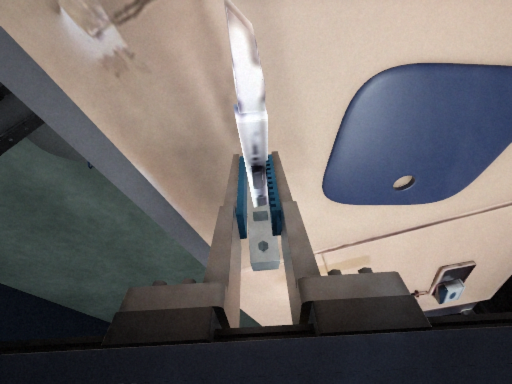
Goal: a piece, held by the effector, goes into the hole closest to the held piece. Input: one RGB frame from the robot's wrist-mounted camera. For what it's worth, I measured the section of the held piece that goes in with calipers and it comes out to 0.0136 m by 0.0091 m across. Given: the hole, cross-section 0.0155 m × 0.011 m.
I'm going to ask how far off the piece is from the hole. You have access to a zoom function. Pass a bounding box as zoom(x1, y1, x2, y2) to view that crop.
zoom(200, 150, 300, 250)
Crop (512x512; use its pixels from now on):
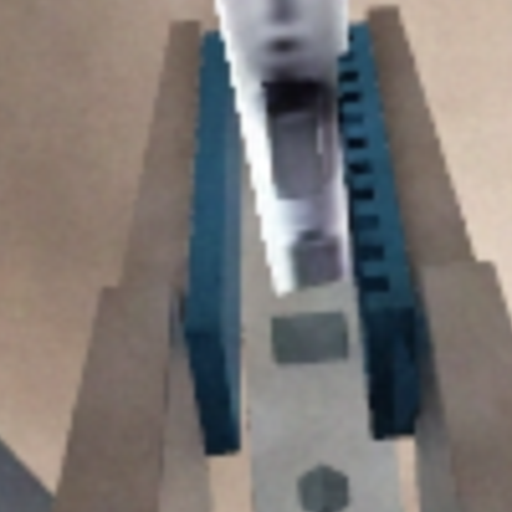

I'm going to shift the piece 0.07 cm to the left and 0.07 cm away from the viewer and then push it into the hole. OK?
Not yet. That move goes the wrong way. Swing the piece's tail end 9.2° away from the viewer, pivoting on its leading end. Roll it 6.0° clockwise, as seen from its tail end. Shift the piece 0.07 cm to the left and 0.07 cm toward the viewer. Then slide it straight in.

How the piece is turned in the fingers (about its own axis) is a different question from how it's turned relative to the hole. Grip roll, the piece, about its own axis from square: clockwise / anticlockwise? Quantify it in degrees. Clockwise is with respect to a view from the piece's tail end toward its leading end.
7.4° anticlockwise

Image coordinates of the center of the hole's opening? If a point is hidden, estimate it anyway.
(309, 337)

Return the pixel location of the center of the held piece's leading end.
(308, 266)

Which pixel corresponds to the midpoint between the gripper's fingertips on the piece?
(289, 81)

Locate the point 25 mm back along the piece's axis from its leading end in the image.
(304, 219)

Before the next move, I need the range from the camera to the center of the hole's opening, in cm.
23.4 cm

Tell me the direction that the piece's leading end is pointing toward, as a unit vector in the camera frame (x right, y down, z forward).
[0.04, 0.34, 0.94]

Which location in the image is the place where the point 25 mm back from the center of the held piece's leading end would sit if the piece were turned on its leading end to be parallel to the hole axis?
(303, 196)

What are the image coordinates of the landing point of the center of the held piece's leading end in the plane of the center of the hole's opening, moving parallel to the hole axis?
(313, 334)

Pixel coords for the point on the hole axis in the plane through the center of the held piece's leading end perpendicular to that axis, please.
(304, 270)
